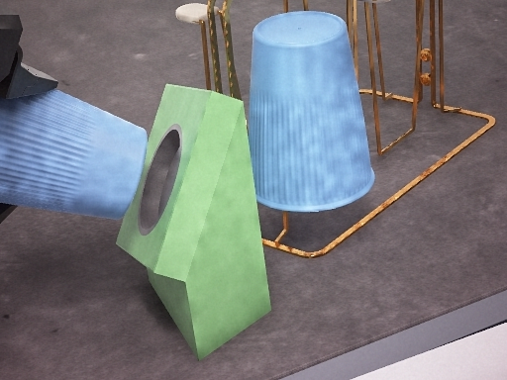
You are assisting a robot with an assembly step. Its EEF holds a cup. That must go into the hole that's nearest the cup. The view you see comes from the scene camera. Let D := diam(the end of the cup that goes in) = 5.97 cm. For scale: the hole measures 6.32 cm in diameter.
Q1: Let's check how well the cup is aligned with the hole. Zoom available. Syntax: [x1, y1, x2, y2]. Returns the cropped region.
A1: [0, 30, 280, 310]
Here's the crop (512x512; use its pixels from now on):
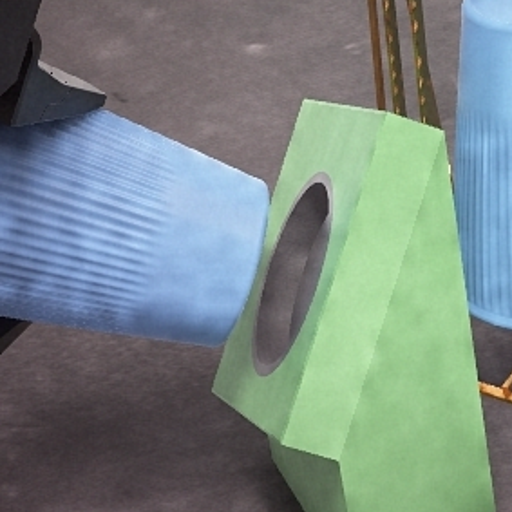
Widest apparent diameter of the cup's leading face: 173 px
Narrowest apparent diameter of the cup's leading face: 33 px
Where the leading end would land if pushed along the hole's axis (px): (285,278)
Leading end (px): (241,265)
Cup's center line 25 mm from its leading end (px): (169,244)
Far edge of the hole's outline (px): (269,267)
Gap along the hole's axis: 15.3 mm
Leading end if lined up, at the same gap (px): (248,260)
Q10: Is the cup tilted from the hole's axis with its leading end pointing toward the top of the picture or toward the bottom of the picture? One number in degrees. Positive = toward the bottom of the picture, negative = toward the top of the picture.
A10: -0.8
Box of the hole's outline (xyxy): [256, 182, 328, 365]
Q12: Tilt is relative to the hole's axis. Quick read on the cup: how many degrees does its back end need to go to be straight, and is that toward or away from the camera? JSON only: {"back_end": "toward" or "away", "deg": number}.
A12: {"back_end": "toward", "deg": 2.4}
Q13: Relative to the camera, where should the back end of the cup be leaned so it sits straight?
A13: Toward the camera
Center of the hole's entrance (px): (291,273)
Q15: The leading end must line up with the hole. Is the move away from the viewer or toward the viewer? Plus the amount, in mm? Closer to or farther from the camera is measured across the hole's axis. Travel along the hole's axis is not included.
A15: Hard to tell from this view: somewhere between 9.0 mm toward and 2.0 mm away. A closer look or another angle would help.
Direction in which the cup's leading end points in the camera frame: [0.92, 0.27, 0.28]
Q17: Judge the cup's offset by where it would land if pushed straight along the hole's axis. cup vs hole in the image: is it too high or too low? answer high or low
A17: low
